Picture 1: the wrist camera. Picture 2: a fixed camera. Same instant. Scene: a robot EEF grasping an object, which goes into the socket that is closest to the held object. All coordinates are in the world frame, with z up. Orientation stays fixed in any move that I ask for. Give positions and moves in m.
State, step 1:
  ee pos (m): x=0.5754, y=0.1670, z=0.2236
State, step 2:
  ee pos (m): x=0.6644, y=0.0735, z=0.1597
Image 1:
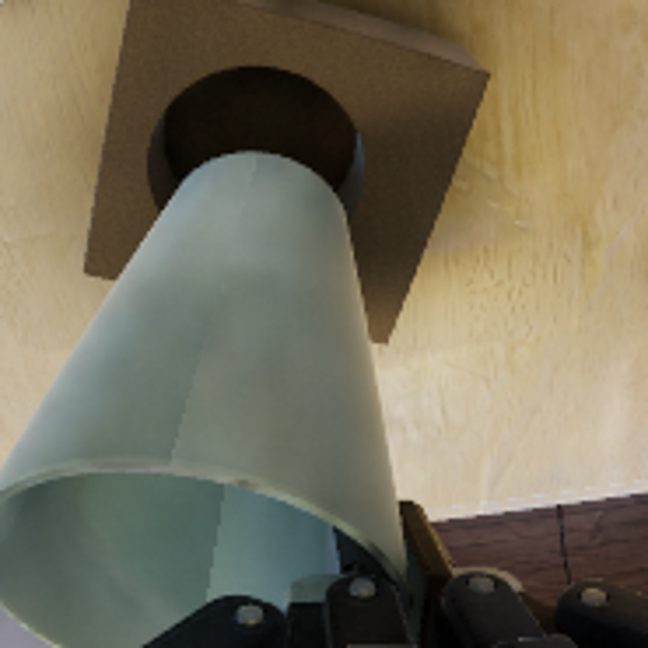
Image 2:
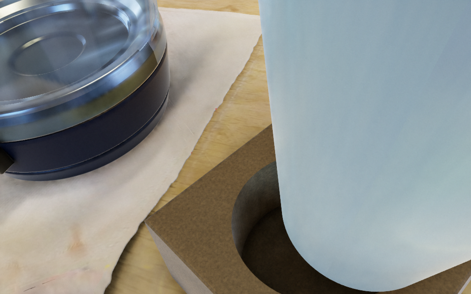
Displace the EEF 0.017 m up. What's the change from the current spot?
x=0.0000, y=0.0000, z=0.0170
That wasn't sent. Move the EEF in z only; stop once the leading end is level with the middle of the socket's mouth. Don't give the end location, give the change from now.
x=0.0000, y=0.0000, z=-0.0118
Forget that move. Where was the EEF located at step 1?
x=0.5754, y=0.1670, z=0.2236
